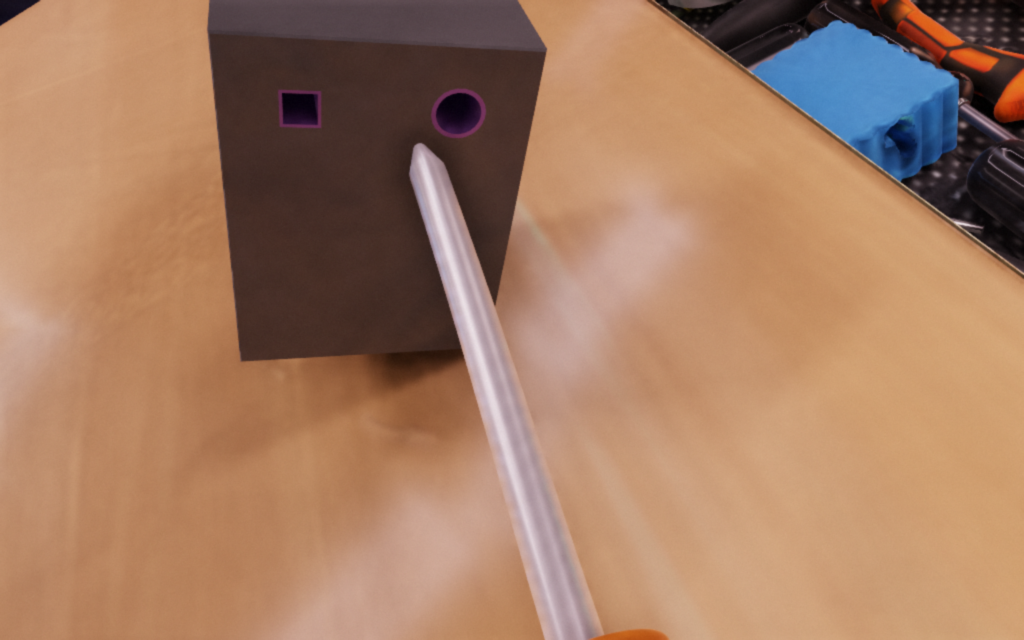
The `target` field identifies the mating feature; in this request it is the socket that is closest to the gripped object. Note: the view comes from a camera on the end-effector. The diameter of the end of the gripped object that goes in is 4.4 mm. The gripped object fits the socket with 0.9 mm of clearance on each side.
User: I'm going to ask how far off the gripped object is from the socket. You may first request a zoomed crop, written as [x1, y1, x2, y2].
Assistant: [230, 0, 550, 320]
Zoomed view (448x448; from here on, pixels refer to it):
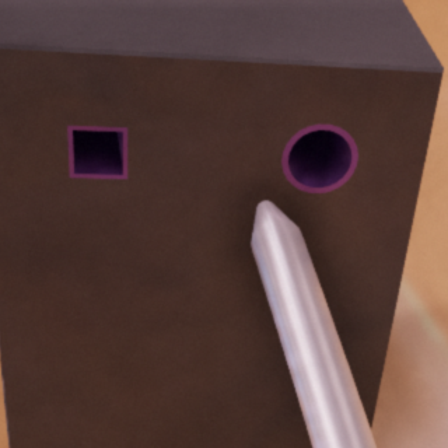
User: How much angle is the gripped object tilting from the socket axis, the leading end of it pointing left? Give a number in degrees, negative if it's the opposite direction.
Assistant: 1
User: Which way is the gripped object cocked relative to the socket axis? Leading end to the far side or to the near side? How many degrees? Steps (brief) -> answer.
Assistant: Leading end at (265, 207)
20 mm back along its center line: (319, 374)
If it were straight, that would be at (307, 351)
The difference has a component of 27.3 px to the far side
At about 10.11 px/mm, that's 27.3 / 10.11 = 2.7 mm
Its back end leans asin(2.7 / 20) = 8° that way, so its leading end points to the near side
Final answer: 8° to the near side
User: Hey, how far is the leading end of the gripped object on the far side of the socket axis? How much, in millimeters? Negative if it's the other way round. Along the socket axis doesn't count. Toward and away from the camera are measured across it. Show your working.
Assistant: Leading end at (265, 207), socket at (320, 159)
Gap along the axis ≈ 10.7 mm
Pushed straight in, it lands at (247, 146)
Its miss has a component of 35.5 px to the near side
Scale that way ≈ 9.46 px/mm
Offset = 35.5 / 9.46 = 3.8 mm
Final answer: -3.8
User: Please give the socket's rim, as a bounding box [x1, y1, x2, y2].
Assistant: [288, 130, 351, 187]
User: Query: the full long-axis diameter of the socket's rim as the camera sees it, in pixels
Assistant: 65
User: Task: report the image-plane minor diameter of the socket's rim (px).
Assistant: 57
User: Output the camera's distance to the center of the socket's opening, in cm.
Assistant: 10.9 cm
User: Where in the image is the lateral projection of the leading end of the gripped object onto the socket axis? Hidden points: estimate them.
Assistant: (343, 219)
